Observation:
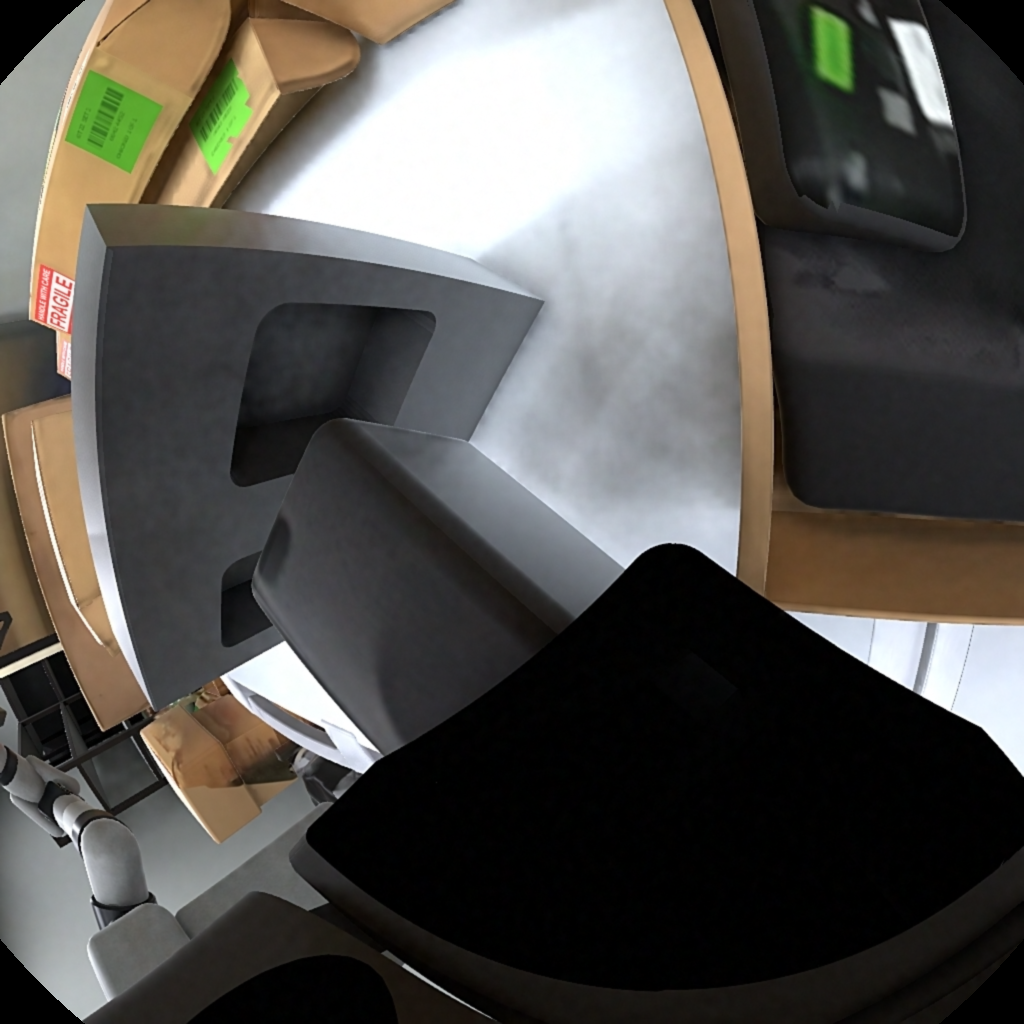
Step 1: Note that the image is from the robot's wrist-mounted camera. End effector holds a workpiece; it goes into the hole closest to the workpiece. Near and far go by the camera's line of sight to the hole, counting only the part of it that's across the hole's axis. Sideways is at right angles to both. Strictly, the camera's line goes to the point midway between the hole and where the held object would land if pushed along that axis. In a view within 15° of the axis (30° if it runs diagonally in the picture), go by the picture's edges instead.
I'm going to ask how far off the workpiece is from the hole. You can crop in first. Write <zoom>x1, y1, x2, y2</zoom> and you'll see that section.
<zoom>10, 90, 570, 650</zoom>
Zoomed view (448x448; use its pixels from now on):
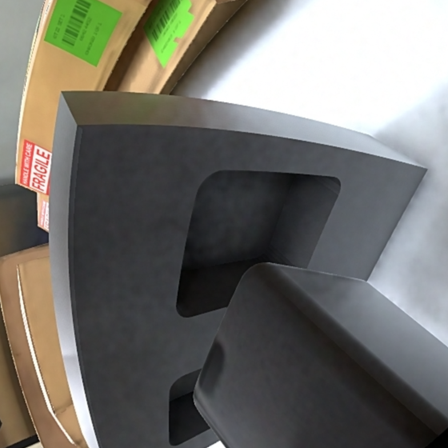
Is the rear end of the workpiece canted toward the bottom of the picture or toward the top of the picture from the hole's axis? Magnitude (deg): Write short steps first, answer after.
Leading end at (278, 331)
30 mm back along its center line: (351, 403)
If it were straight, that would be at (352, 405)
The difference has a component of 1.7 px toward the top of the picture
At about 3.91 px/mm, that's 1.7 / 3.91 = 0.4 mm
Its rear end leans asin(0.4 / 30) = 1° that way, so its leading end points toward the bottom of the picture
Answer: Up, 1°
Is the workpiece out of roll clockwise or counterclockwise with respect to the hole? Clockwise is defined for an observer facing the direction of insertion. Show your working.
Across its leading end, its midline runs from (251, 385) to (312, 269)
Matched to the hole, that would run from (264, 381) to (297, 269)
So it's rolled about 15° clockwise
Answer: Clockwise
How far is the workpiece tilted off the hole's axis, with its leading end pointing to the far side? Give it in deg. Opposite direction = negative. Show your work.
If it were straight, the workpiece would be seen about 62° from end-on
It's seen about 58° from end-on
Its rear end leans 62 - 58 = 4° to the near side, so its leading end points to the far side
Answer: 4
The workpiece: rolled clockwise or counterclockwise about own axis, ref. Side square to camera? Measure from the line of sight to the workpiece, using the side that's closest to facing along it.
Counterclockwise
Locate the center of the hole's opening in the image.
(261, 242)
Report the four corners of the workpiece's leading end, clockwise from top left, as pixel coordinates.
(245, 257), (358, 278), (301, 375), (187, 396)
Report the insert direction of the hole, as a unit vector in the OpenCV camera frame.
[-0.73, -0.64, 0.24]
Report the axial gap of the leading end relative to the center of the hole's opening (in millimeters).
27.0 mm
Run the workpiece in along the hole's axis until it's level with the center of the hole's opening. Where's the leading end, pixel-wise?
(228, 277)
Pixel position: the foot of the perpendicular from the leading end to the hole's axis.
(315, 292)
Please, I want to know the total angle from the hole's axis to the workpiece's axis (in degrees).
4°
